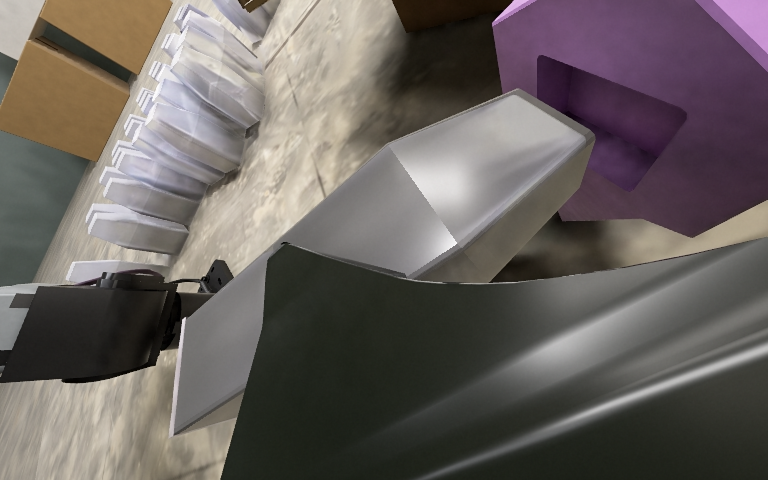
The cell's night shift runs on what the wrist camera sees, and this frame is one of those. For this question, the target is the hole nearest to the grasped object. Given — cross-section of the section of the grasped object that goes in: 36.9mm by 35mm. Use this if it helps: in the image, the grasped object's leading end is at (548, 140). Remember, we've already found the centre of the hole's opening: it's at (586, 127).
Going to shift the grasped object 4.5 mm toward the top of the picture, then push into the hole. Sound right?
No. That move goes the wrong way. Swing the grasped object's back end 4° toward the bottom of the picture, pivoting on its leading end. Move the grasped object 4.5 mm toward the bottom of the picture. Then slide it straight in.
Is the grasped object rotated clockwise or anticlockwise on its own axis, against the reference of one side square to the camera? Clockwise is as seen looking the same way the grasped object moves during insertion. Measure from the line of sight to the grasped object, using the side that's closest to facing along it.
anticlockwise
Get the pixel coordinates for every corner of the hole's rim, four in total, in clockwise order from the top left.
(536, 52), (692, 112), (630, 193), (537, 135)
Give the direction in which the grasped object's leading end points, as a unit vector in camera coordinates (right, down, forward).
[0.78, -0.57, -0.27]
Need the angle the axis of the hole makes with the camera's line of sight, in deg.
62
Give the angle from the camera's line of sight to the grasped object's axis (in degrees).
66
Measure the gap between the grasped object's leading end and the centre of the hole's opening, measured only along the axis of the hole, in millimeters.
9.9
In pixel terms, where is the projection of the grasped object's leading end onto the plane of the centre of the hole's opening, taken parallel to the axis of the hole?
(576, 117)
